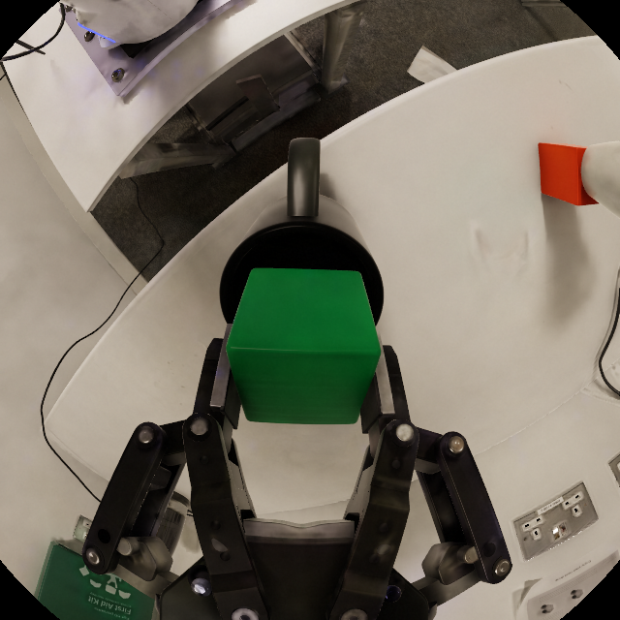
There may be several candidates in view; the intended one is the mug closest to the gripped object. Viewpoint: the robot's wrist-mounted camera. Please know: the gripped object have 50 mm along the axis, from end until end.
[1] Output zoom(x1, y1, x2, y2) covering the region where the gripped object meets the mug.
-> zoom(150, 160, 420, 430)
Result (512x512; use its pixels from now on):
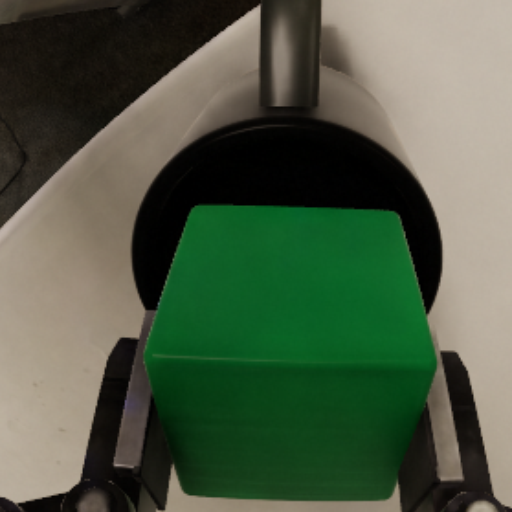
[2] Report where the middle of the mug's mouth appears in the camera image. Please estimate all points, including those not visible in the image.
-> [284, 279]
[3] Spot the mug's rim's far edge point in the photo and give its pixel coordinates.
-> [278, 385]
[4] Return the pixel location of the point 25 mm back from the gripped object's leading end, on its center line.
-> [291, 355]
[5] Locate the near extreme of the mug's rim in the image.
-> [293, 138]
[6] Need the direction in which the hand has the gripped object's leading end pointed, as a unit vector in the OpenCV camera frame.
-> [0.00, -0.63, 0.78]
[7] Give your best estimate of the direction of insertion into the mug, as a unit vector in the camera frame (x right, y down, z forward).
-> [0.01, -0.53, 0.85]
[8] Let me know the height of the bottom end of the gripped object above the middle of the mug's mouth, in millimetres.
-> 3.6
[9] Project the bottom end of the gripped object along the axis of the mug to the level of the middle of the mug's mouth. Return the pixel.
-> [293, 278]
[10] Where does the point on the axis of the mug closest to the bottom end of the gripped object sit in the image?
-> [284, 286]
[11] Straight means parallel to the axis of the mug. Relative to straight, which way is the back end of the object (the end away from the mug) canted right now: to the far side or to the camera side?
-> Far side
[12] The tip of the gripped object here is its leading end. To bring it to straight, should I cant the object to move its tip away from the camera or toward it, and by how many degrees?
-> Tip away from the camera, 7°
